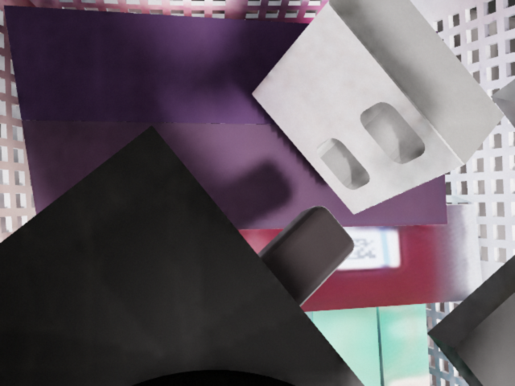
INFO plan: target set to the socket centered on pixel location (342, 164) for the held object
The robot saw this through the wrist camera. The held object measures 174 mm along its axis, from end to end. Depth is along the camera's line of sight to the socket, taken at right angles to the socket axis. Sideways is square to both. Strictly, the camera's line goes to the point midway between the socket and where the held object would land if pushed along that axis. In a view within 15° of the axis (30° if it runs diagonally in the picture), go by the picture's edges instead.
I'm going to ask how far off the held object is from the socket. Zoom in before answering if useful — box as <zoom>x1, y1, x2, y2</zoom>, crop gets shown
<zoom>270, 50, 500, 280</zoom>
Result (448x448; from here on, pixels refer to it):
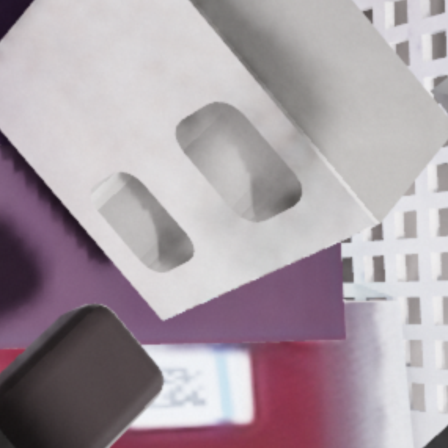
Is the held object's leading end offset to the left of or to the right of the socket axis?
Right
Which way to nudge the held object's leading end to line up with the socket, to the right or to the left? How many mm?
Left, 14 mm
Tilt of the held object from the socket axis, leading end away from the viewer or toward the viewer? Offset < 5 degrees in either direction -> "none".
none
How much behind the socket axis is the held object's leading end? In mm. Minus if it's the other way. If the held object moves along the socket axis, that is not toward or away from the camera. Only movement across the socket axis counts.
3
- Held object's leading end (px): (122, 342)
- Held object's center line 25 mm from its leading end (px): (41, 421)
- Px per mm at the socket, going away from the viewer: 3.0
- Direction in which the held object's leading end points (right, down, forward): [0.68, -0.57, 0.46]
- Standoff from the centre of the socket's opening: 23 mm
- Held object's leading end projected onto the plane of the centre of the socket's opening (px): (184, 276)
